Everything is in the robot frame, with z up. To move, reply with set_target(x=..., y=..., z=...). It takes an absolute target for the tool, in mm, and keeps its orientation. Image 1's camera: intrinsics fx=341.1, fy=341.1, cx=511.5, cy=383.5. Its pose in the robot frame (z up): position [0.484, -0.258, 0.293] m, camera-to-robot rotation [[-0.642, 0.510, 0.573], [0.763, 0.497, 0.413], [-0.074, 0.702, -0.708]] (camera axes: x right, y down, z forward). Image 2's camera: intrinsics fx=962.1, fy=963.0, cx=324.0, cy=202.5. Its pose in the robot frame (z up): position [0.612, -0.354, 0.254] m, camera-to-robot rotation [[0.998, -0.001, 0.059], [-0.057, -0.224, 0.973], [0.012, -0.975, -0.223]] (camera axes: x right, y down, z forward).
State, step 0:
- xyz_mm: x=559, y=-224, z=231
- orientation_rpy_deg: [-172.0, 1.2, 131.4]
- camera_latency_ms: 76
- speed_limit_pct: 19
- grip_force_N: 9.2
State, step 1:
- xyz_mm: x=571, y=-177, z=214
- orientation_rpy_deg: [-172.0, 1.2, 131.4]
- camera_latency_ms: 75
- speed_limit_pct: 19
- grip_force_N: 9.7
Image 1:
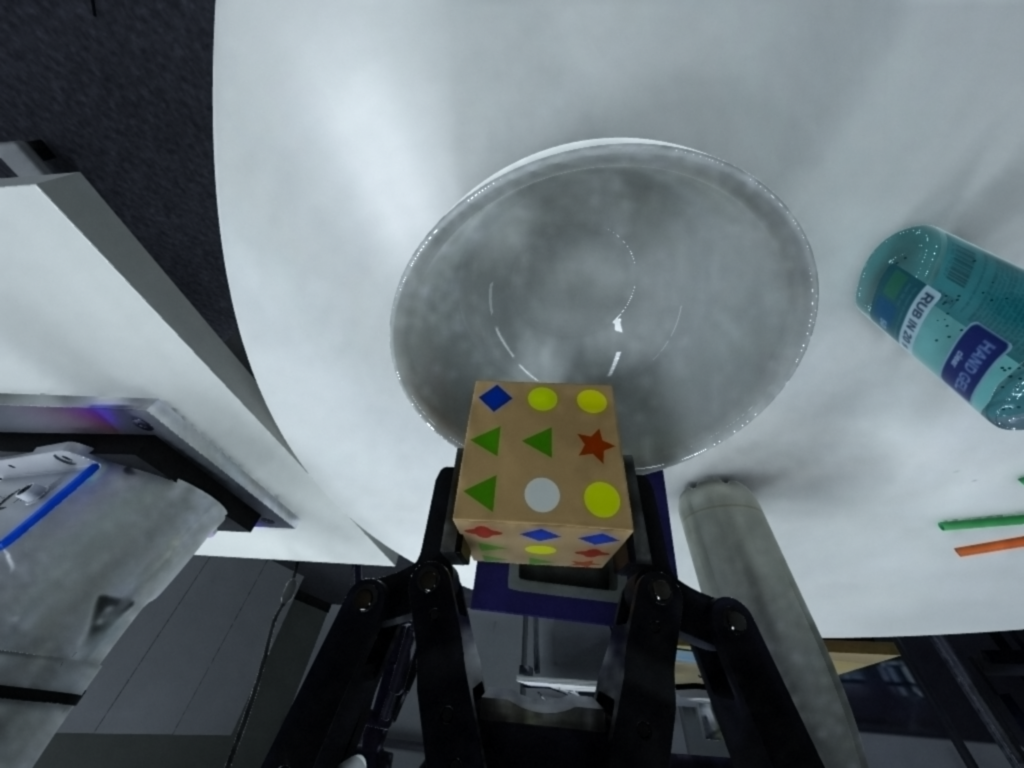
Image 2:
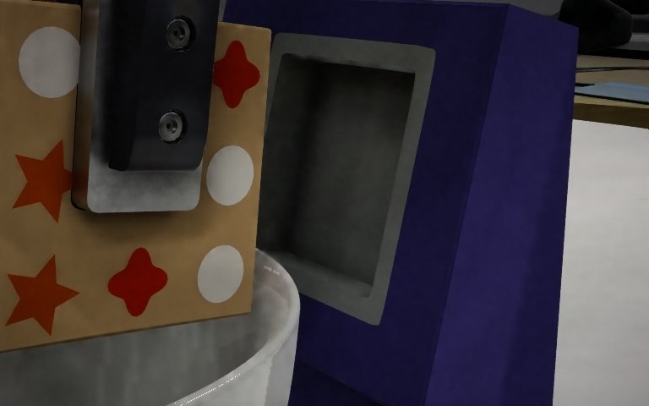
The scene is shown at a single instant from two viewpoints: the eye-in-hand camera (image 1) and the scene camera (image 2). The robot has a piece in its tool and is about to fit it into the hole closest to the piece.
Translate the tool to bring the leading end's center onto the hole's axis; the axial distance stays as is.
set_target(x=555, y=-154, z=215)
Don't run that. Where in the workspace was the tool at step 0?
x=559, y=-224, z=231
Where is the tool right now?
x=571, y=-177, z=214
